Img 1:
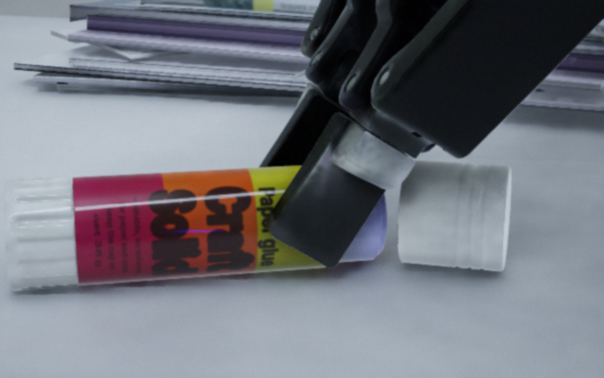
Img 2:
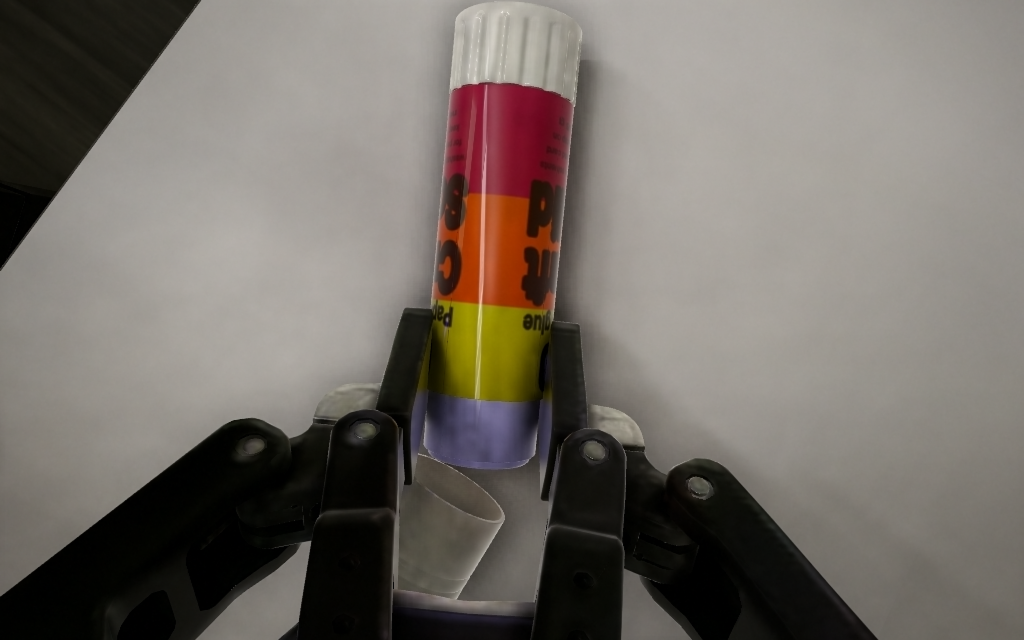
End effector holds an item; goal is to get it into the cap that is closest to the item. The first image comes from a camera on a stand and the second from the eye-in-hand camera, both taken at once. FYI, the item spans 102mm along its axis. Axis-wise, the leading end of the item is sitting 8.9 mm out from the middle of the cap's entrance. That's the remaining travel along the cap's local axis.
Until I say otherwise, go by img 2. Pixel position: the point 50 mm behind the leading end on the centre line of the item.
(498, 248)
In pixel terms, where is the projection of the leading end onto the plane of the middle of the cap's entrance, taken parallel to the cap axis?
(459, 487)
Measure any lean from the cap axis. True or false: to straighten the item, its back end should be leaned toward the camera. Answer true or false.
false
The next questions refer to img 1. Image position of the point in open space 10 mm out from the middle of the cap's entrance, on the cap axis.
(370, 208)
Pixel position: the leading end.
(375, 212)
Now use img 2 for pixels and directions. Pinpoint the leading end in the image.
(478, 456)
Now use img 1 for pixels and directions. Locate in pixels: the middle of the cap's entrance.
(405, 211)
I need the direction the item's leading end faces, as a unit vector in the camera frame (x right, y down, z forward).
[0.98, -0.06, 0.20]
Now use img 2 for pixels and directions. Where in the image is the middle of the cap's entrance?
(453, 486)
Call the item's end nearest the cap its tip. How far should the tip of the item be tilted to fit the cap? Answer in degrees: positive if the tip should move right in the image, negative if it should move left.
-26°
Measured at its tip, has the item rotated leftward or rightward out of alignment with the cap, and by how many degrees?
Rightward, 26°
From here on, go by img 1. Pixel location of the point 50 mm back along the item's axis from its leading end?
(201, 223)
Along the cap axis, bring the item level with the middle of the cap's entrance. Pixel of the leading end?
(406, 214)
